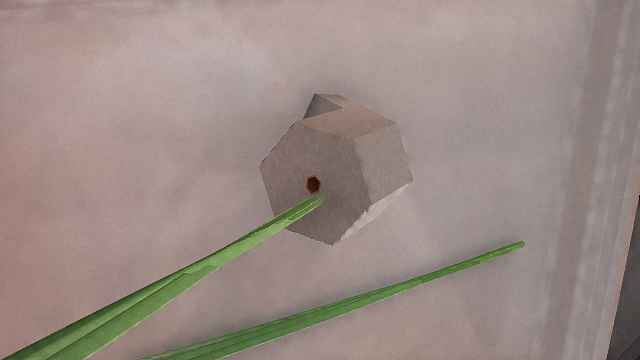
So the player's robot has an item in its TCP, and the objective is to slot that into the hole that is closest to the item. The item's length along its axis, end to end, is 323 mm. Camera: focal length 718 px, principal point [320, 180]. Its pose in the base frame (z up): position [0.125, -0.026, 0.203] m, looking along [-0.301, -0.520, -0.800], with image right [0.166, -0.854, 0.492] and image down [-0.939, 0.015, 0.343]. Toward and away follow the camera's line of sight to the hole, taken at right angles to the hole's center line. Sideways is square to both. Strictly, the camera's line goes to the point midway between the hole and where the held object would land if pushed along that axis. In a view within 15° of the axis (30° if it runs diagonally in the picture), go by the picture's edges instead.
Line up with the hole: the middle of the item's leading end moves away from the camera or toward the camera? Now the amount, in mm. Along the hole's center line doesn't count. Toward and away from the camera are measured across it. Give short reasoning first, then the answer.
Leading end at [320, 197], hole at [313, 184]
Gap along the axis ≈ 0.9 mm
Pushed straight in, it lands at [321, 197]
Its miss has a component of 2.1 px toward the camera
Scale that way ≈ 2.91 px/mm
Offset = 2.1 / 2.91 = 0.7 mm
Answer: 0.7 mm away

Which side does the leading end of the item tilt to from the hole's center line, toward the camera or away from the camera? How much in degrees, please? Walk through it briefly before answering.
If it were straight, the item would be seen about 30° from end-on
It's seen about 24° from end-on
Its back end leans 30 - 24 = 6° toward the camera, so its leading end points away from the camera
Answer: 6° away

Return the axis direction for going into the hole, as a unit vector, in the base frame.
[0.00, -0.84, -0.55]

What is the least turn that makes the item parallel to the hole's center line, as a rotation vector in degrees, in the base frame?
[-5, -2, 2]

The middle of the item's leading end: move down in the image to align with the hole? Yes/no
No

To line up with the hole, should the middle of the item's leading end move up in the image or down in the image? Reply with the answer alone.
Up

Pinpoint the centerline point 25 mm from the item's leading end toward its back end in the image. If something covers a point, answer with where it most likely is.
[287, 216]

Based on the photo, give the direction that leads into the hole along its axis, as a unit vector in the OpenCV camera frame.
[0.44, -0.20, 0.87]

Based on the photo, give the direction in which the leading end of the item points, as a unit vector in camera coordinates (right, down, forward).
[0.35, -0.18, 0.92]

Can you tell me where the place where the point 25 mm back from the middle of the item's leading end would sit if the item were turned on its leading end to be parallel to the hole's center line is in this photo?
[278, 218]

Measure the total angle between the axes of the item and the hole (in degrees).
6

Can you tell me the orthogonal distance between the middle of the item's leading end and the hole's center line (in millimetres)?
4.5
